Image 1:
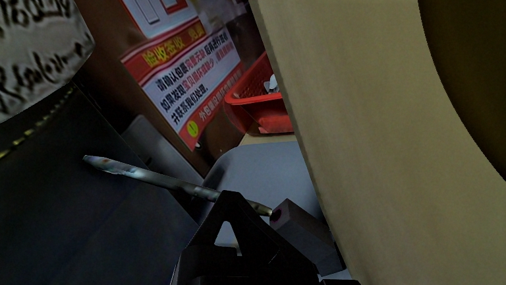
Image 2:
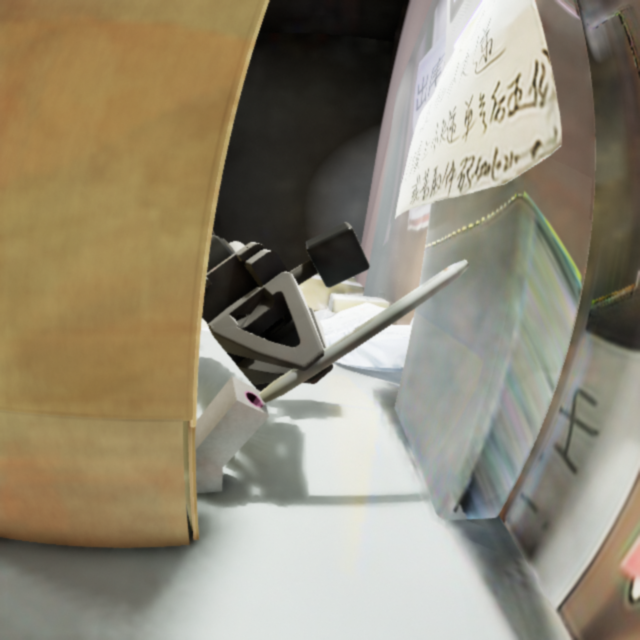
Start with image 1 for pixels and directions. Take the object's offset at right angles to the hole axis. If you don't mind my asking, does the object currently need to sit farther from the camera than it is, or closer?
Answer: closer

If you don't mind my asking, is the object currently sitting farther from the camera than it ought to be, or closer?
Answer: farther

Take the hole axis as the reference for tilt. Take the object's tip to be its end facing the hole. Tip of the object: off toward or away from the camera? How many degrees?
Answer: Toward, 11.2°

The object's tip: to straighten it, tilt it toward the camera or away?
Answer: Away, by 11.2°.

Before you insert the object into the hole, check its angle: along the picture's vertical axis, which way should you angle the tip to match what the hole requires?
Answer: Down

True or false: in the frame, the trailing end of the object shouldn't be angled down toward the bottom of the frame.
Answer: True
